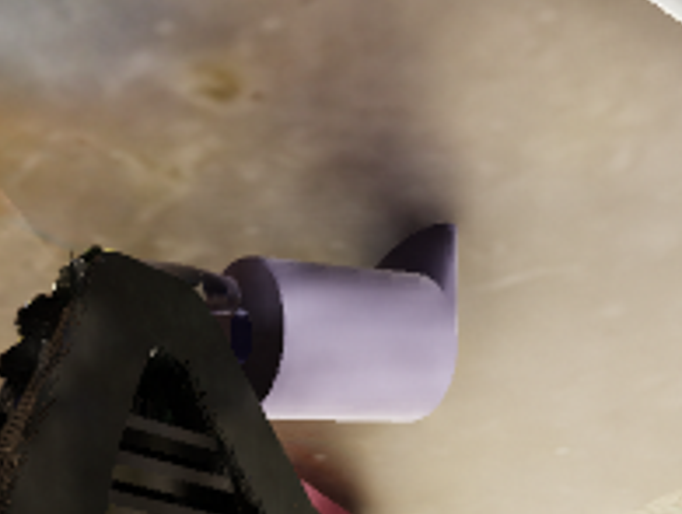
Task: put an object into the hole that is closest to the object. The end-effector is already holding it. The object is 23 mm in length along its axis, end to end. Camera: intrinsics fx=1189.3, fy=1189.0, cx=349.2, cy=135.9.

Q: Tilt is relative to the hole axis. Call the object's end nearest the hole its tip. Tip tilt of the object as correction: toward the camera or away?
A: As correction, the tip should be tilted 8° toward the camera.

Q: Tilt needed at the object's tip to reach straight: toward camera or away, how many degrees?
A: Toward, 8°

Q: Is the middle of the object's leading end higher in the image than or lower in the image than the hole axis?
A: Higher

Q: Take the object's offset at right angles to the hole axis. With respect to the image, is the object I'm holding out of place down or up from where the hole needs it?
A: up

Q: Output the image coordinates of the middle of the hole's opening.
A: (241, 335)

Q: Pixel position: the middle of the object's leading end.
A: (235, 295)

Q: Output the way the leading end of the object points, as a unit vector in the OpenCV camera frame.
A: [0.71, 0.16, 0.69]

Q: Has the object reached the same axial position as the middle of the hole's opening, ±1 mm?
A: Yes

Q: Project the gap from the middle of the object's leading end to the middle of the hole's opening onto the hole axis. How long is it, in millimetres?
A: 0.6 mm

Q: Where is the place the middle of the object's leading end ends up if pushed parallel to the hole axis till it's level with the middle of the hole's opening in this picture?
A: (239, 295)

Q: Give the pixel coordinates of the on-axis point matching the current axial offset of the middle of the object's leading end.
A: (237, 335)
